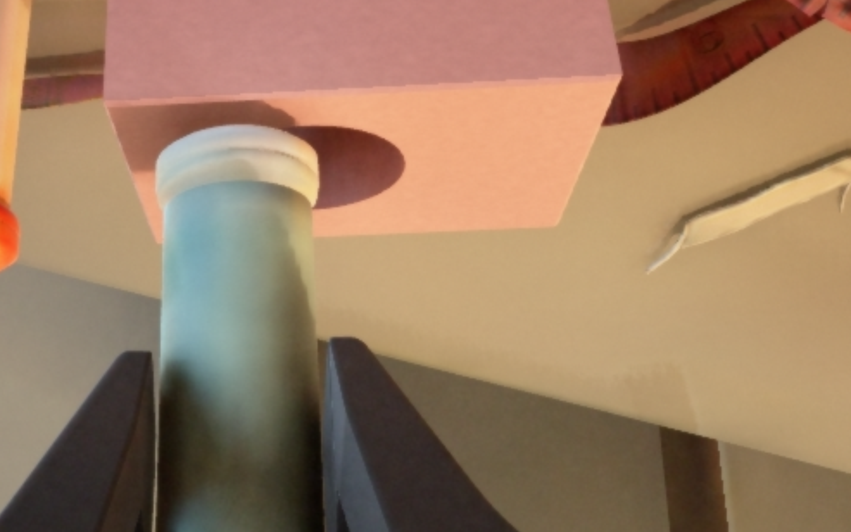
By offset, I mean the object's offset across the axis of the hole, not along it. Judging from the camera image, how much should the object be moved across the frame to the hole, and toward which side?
8.2 mm toward the right

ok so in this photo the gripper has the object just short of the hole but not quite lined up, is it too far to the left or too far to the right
too far to the left

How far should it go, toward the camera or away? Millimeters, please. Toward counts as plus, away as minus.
-9.8 mm

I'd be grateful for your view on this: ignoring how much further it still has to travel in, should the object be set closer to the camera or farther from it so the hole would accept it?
farther

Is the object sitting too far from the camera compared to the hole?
No
